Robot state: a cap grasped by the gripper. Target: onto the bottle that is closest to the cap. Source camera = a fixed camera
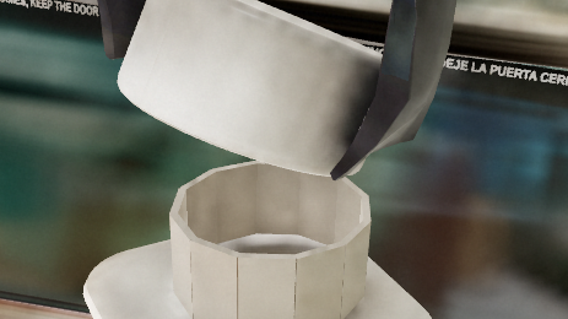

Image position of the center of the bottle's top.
[273, 204]
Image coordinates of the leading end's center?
[243, 129]
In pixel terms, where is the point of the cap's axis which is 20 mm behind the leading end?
[284, 18]
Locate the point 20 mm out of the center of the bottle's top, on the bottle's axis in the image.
[275, 105]
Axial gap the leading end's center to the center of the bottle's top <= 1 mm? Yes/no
No
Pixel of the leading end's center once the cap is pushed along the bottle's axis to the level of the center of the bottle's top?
[243, 215]
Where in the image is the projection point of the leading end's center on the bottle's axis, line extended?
[275, 120]
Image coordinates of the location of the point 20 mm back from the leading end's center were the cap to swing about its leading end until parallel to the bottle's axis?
[243, 14]
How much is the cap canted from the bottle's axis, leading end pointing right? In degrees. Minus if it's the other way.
-19
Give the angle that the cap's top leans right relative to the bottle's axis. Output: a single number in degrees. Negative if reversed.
+19
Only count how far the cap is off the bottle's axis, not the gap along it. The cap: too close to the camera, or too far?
Too close
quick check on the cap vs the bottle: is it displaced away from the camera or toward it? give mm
toward the camera, 4 mm
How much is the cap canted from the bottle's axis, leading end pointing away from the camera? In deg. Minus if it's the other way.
-13
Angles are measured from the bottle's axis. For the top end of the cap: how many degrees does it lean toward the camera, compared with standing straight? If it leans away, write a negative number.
-13°
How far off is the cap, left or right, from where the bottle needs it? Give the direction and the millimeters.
5 mm left
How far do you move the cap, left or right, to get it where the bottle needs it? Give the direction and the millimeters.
5 mm right
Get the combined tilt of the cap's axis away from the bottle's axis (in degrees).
23°
